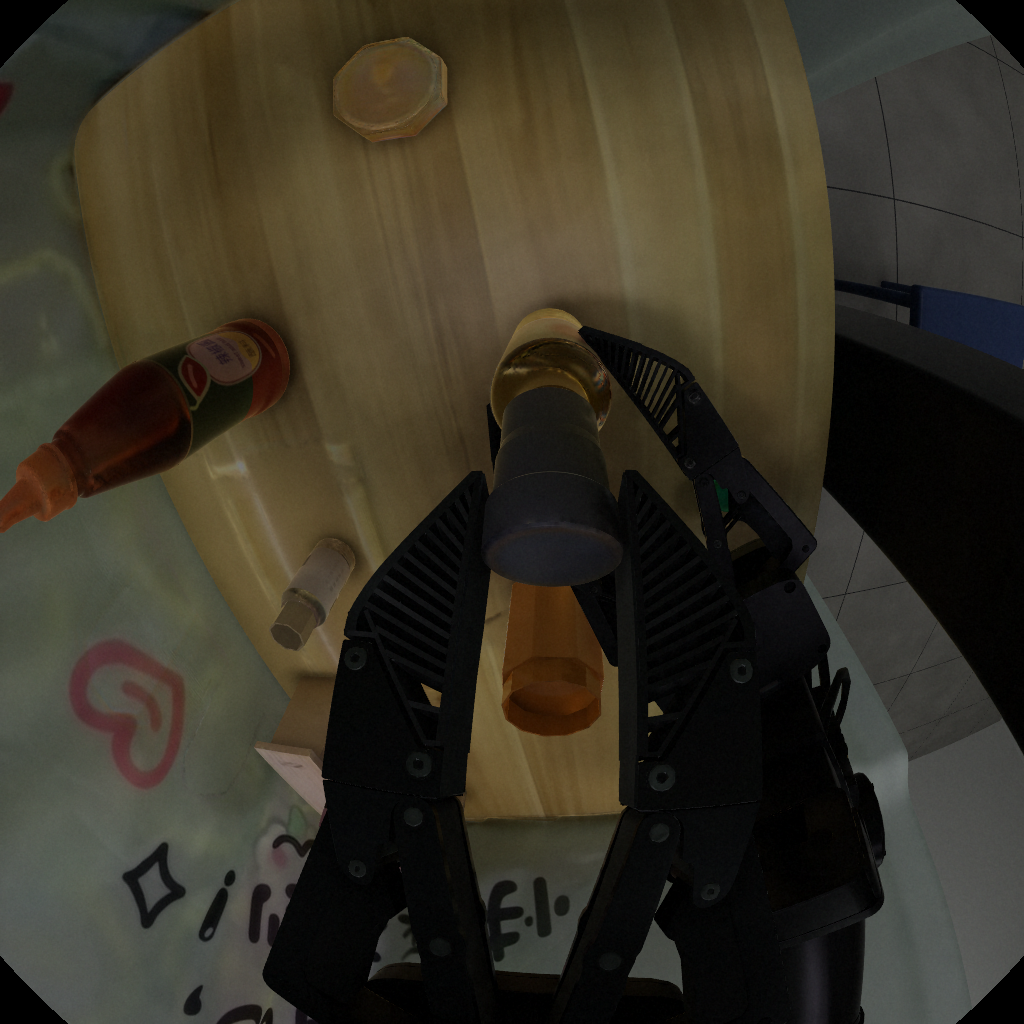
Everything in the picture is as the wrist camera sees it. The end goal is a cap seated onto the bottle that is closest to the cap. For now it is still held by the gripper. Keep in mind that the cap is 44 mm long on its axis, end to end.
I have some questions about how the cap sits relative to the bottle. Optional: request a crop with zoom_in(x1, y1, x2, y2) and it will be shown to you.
zoom_in(350, 300, 700, 650)
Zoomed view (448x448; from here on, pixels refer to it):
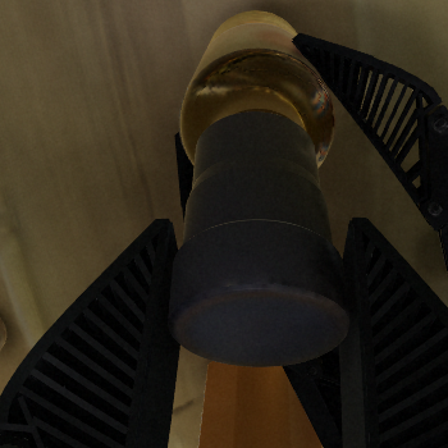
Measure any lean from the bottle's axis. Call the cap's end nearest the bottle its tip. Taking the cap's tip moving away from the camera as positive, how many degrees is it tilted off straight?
-28°
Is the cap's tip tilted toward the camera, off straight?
Yes.
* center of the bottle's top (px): (257, 157)
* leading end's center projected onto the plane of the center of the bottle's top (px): (255, 139)
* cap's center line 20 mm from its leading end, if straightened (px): (255, 188)
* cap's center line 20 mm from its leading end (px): (256, 226)
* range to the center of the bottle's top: 14.5 cm
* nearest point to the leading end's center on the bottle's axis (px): (257, 172)
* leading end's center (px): (255, 153)
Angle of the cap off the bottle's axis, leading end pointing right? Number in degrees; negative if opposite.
0
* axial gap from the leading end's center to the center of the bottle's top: 1.03 cm
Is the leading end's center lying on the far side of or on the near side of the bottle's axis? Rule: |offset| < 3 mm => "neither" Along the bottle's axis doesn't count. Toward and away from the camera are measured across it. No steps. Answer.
near side
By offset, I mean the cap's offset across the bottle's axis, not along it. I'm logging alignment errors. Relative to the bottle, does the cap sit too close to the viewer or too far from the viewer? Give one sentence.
It sits too close to the viewer.
